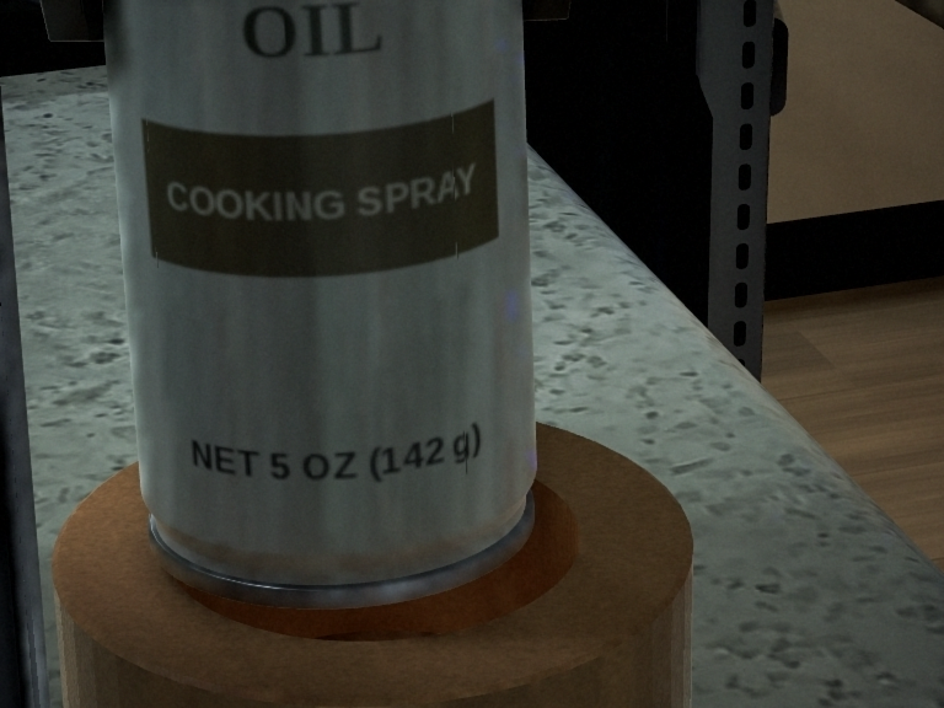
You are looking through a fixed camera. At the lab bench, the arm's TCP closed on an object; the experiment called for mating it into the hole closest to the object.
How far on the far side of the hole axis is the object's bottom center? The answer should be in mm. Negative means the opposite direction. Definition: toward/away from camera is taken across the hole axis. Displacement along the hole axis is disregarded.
-1
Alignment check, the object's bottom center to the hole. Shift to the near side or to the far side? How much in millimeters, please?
Far side, 1 mm
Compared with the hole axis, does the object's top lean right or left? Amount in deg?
Left, 1°
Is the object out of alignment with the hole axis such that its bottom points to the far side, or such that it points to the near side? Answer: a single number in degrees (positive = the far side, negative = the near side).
-4
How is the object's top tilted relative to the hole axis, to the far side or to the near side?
Far side
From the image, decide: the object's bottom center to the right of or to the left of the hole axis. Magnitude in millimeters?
Left, 4 mm
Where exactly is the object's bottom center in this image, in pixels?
[342, 527]
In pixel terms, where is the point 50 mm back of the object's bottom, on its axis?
[321, 177]
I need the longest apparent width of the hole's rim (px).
415 px
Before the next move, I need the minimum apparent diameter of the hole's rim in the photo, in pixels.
193 px
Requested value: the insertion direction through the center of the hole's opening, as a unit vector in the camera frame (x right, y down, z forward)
[0.02, 0.91, 0.41]
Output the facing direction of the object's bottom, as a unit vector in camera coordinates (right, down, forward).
[0.04, 0.93, 0.36]
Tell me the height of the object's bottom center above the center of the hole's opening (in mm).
2 mm
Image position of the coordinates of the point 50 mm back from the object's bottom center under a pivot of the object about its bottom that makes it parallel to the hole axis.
[328, 184]
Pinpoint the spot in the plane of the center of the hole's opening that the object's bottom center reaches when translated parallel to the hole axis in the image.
[342, 543]
